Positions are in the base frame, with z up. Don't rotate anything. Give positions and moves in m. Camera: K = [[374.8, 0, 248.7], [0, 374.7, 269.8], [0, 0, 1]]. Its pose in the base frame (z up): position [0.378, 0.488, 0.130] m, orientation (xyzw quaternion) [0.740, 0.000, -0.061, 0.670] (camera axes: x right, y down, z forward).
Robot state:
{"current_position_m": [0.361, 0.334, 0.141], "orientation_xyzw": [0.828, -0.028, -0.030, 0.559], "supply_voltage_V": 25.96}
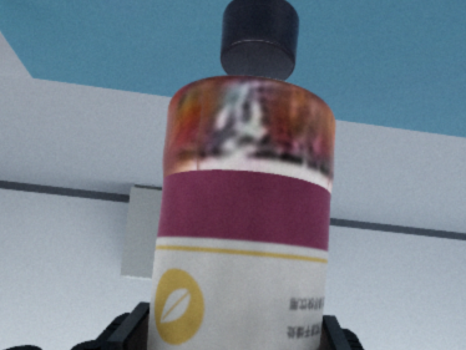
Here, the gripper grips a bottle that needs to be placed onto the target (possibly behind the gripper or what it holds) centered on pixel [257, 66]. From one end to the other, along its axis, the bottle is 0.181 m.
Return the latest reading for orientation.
[0.828, -0.028, -0.030, 0.559]

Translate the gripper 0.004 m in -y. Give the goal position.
[0.361, 0.330, 0.141]

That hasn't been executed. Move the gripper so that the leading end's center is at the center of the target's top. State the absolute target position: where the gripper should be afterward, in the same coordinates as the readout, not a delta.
[0.361, 0.330, 0.120]
